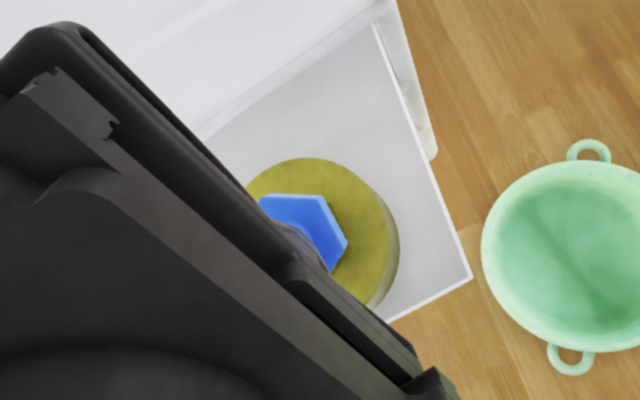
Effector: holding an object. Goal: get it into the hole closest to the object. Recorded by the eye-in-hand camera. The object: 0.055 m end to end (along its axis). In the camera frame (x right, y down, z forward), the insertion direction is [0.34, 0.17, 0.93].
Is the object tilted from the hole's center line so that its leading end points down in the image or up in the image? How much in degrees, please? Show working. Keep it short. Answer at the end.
Leading end at (295, 240)
10 mm back along its center line: (290, 244)
If it were straight, that would be at (286, 238)
The difference has a component of 5.7 px down in the image
At about 2.29 px/mm, that's 5.7 / 2.29 = 2.5 mm
Its tail end leans asin(2.5 / 10) = 14° that way, so its leading end points up in the image
So: up, 14°
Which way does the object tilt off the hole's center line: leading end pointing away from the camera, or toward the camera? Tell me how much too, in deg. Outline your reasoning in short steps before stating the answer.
Leading end at (295, 240)
10 mm back along its center line: (290, 244)
If it were straight, that would be at (286, 238)
The difference has a component of 4.5 px toward the camera
At about 2.07 px/mm, that's 4.5 / 2.07 = 2.2 mm
Its tail end leans asin(2.2 / 10) = 13° that way, so its leading end points away from the camera
So: away, 13°
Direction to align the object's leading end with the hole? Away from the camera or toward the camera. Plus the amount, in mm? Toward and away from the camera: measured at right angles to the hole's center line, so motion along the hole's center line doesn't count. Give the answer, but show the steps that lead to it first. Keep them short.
Leading end at (295, 240), hole at (298, 243)
Gap along the axis ≈ 19.3 mm
Pushed straight in, it lands at (310, 243)
Its miss has a component of 10.9 px toward the camera
Scale that way ≈ 1.83 px/mm
Offset = 10.9 / 1.83 = 6.0 mm
So: away, 6.0 mm
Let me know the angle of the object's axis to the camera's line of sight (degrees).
18°
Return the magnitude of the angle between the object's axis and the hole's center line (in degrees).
19°
